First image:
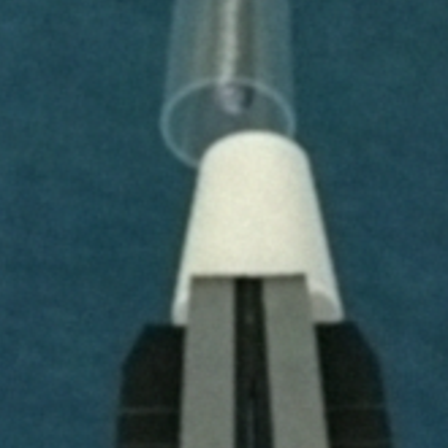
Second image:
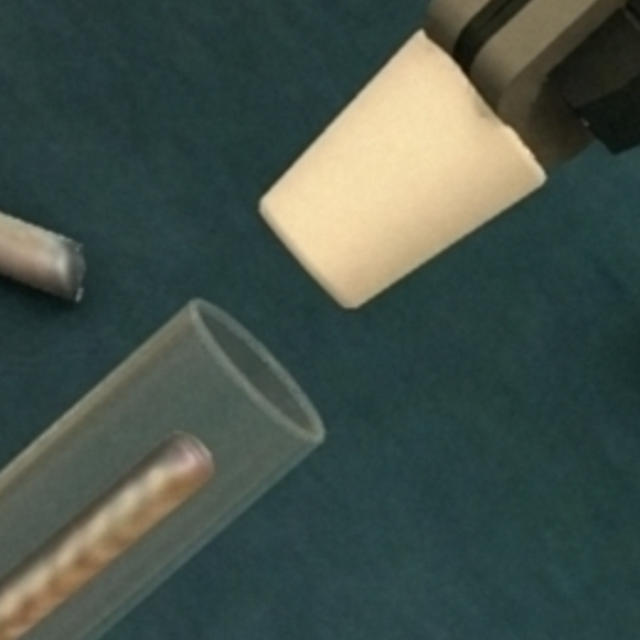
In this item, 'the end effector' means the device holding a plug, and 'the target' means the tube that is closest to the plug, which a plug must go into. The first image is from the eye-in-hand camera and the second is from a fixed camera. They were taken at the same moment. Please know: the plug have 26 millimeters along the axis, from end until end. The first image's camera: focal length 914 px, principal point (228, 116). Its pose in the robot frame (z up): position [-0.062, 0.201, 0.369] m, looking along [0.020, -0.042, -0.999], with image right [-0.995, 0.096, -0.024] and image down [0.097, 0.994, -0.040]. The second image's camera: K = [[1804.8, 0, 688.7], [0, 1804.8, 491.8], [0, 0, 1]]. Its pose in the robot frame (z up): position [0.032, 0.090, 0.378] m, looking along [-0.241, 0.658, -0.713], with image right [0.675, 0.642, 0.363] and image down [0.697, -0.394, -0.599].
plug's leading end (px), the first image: (254, 164)
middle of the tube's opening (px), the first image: (228, 129)
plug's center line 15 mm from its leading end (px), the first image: (255, 250)
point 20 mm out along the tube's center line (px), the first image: (225, 225)
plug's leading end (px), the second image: (303, 258)
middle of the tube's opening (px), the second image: (260, 369)
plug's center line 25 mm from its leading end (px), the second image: (478, 110)
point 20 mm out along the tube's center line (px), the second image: (393, 249)
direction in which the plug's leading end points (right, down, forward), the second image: [-0.76, 0.65, 0.00]
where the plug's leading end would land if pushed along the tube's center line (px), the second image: (221, 332)
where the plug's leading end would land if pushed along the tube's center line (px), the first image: (254, 108)
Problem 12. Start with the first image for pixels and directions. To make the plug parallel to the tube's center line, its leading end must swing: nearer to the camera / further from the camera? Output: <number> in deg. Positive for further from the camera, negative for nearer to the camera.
4
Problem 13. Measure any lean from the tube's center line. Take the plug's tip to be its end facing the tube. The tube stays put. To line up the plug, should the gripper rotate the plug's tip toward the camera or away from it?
Rotate the tip 4° away from the camera.
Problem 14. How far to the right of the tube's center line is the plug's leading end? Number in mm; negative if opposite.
4.0
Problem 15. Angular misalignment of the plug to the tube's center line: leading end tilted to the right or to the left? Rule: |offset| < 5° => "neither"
neither
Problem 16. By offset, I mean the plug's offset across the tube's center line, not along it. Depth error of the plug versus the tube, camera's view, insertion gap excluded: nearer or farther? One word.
nearer
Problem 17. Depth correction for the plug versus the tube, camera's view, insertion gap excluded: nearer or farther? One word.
farther
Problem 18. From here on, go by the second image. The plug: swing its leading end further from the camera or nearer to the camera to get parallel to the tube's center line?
further
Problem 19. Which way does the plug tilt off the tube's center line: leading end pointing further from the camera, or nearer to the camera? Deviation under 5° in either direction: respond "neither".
neither
